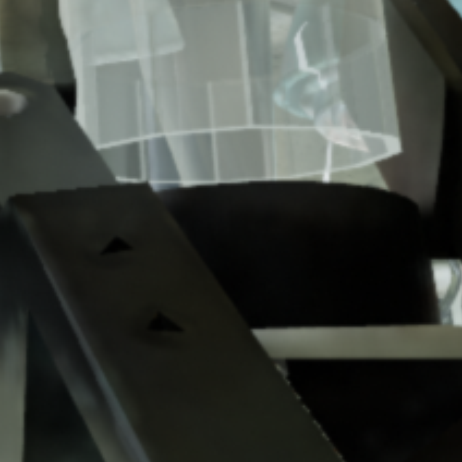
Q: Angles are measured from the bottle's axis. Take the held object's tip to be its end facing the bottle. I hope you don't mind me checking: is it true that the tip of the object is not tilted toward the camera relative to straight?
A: Yes
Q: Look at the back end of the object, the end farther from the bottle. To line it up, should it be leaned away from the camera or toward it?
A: Away
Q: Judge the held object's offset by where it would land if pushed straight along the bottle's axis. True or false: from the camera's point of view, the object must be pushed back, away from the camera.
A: False
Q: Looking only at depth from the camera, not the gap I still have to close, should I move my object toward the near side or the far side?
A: Toward the near side.
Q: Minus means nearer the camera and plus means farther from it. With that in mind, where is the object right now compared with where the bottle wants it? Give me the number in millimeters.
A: +10.8 mm
